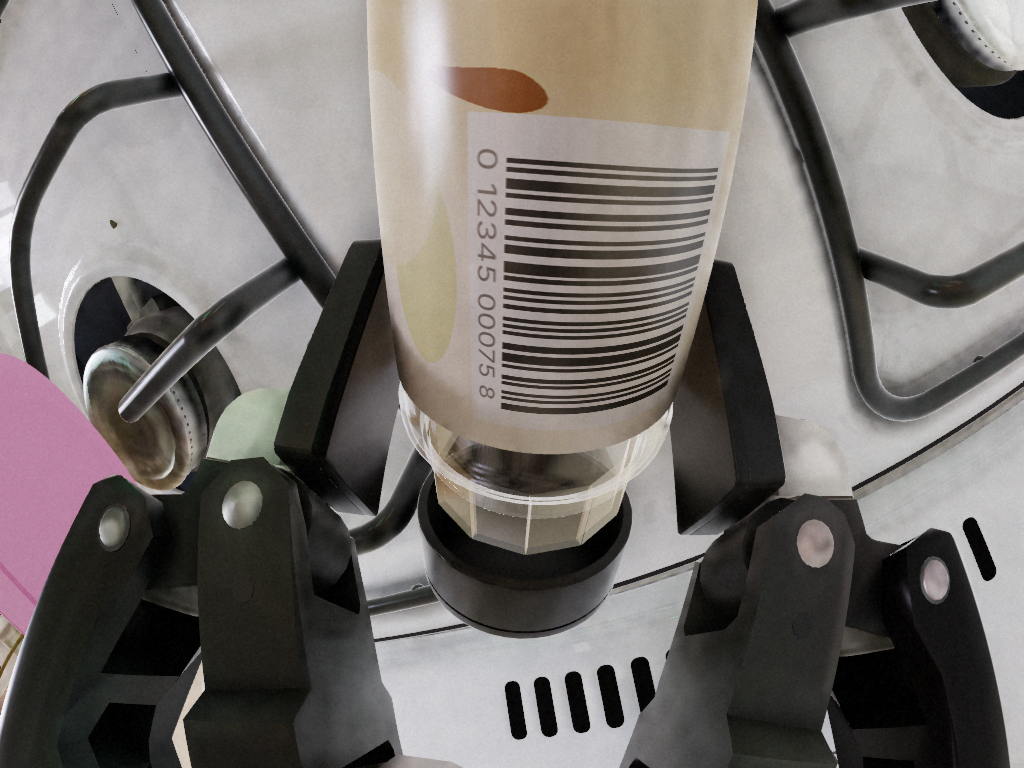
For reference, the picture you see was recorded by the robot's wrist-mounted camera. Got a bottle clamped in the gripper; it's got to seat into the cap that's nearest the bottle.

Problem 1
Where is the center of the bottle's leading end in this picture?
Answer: (529, 471)
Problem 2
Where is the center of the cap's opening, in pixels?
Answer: (526, 500)
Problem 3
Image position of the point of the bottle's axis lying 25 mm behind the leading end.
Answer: (538, 370)
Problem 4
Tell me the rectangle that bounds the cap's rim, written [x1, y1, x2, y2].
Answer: [427, 440, 623, 581]
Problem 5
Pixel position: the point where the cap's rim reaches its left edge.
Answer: (428, 490)
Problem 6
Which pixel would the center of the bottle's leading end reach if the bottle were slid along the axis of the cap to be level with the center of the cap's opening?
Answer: (527, 494)
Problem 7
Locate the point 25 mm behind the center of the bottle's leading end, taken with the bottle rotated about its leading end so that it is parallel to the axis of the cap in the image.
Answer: (539, 357)
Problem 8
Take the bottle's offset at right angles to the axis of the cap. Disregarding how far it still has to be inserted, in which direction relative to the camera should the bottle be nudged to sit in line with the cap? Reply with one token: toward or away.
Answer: toward
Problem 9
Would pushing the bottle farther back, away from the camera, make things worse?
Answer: Yes
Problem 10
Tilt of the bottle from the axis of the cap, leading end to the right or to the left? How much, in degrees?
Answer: right, 0.1°
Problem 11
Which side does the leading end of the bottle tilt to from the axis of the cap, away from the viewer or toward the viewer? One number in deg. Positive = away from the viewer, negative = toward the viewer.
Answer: 8.7
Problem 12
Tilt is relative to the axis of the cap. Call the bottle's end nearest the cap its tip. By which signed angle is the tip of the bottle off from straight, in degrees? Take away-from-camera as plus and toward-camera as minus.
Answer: +8.7°
